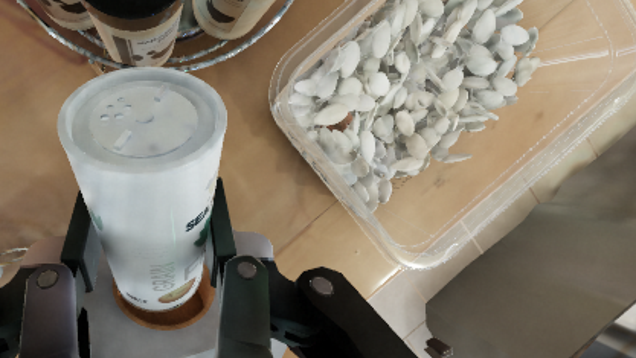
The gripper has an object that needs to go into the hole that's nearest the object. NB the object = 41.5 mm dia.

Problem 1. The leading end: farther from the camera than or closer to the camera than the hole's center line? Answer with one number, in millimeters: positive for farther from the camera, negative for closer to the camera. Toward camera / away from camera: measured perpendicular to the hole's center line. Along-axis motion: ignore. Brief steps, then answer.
Leading end at [158, 266], hole at [164, 281]
Gap along the axis ≈ 11.5 mm
Pushed straight in, it lands at [156, 282]
Its miss has a component of 1.6 px closer to the camera
Scale that way ≈ 1.69 px/mm
Offset = 1.6 / 1.69 = 0.9 mm
Answer: -0.9
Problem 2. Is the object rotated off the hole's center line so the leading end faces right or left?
right
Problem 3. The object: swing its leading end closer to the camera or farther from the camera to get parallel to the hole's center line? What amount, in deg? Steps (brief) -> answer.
If it were straight, the object would be seen about 42° from end-on
It's seen about 24° from end-on
Its back end leans 42 - 24 = 18° closer to the camera, so its leading end points farther from the camera
Answer: 18° closer
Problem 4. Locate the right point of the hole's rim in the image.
[210, 286]
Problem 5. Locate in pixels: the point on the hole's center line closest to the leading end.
[166, 265]
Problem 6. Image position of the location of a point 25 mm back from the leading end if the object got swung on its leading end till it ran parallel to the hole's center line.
[163, 225]
